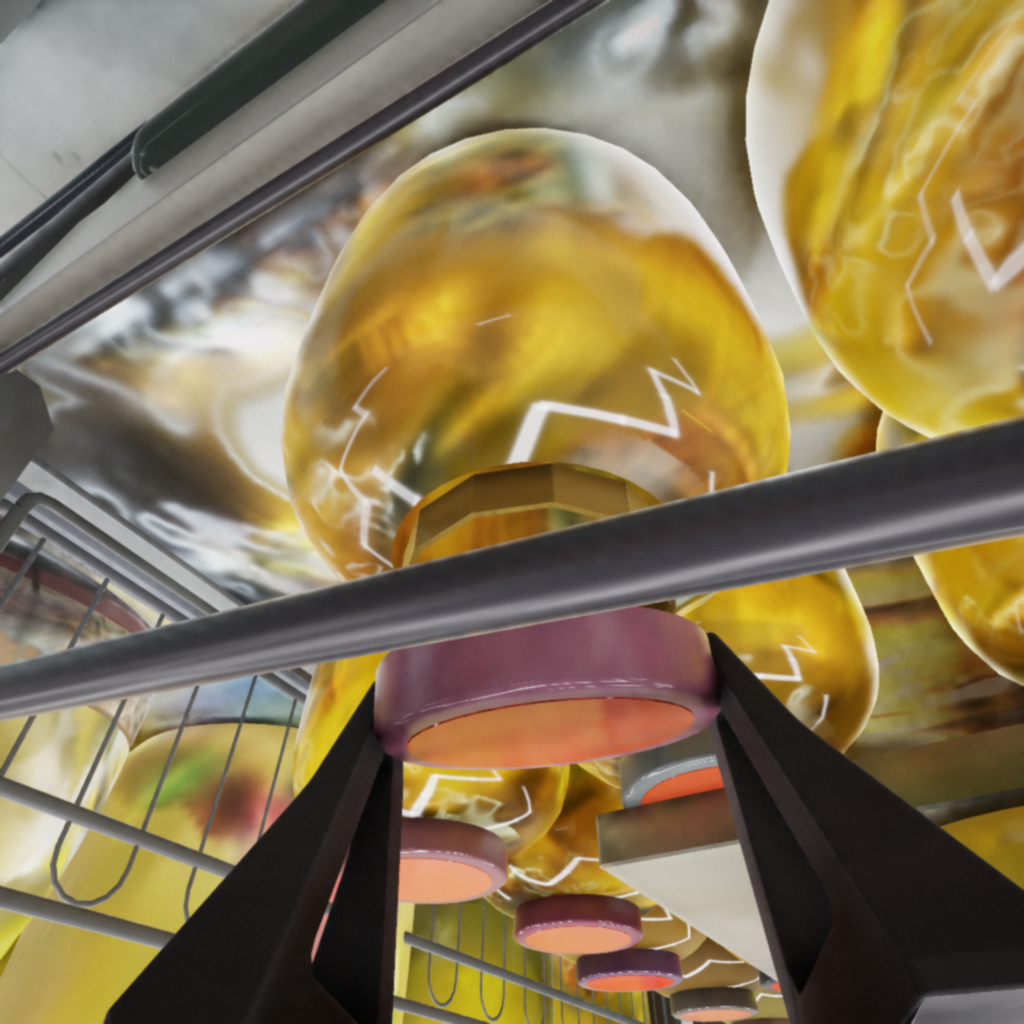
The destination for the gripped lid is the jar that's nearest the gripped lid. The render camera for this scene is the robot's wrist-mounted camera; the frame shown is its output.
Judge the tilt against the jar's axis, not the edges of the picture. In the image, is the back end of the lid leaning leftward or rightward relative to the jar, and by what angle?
Rightward, 4°
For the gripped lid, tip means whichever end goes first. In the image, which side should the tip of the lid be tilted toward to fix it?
Right
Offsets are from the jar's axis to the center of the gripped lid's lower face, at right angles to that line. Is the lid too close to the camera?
No.
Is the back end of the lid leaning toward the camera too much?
No
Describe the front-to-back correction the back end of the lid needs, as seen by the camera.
Leaning toward the camera
